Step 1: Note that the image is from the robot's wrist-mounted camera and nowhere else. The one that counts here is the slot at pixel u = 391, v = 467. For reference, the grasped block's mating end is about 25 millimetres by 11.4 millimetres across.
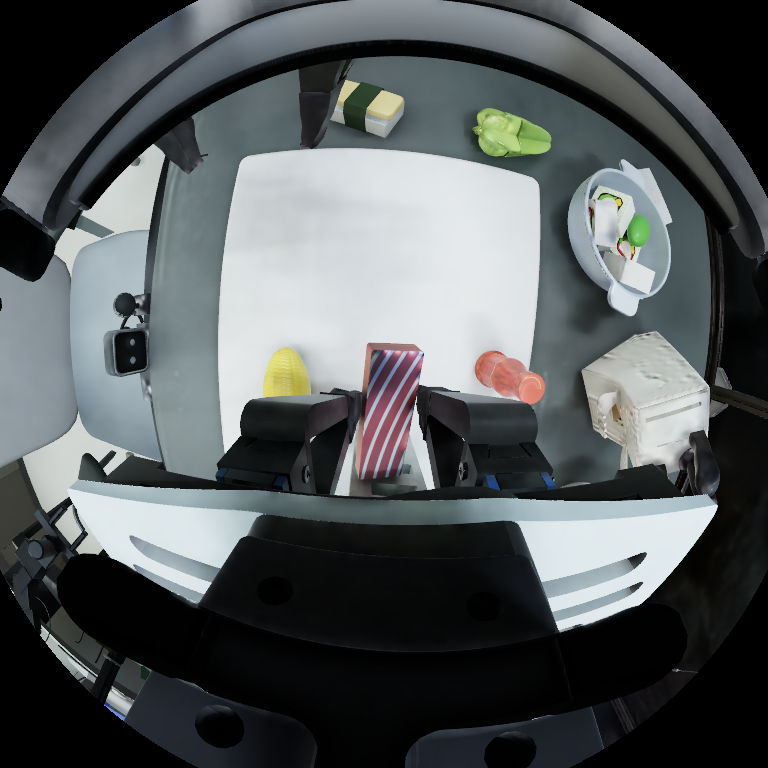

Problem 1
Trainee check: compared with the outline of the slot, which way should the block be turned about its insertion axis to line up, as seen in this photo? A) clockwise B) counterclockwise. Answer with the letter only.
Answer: A
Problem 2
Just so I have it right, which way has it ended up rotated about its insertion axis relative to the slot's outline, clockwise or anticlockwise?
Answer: Anticlockwise
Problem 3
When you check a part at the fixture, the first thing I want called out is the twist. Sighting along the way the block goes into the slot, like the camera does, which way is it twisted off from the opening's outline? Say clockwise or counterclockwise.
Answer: counterclockwise
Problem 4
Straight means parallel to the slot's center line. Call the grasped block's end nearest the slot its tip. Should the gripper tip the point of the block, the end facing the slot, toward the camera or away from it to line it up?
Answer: Toward the camera
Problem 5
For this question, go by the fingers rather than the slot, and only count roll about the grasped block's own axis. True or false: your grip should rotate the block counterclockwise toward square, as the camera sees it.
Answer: False
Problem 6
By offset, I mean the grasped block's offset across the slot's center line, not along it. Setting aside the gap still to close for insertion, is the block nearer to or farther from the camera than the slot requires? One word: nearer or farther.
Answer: nearer
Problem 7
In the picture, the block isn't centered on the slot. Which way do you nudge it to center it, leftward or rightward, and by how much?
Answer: Rightward, 8.0 mm
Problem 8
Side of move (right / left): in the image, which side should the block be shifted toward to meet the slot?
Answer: Right
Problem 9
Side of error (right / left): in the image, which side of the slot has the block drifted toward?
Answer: Left
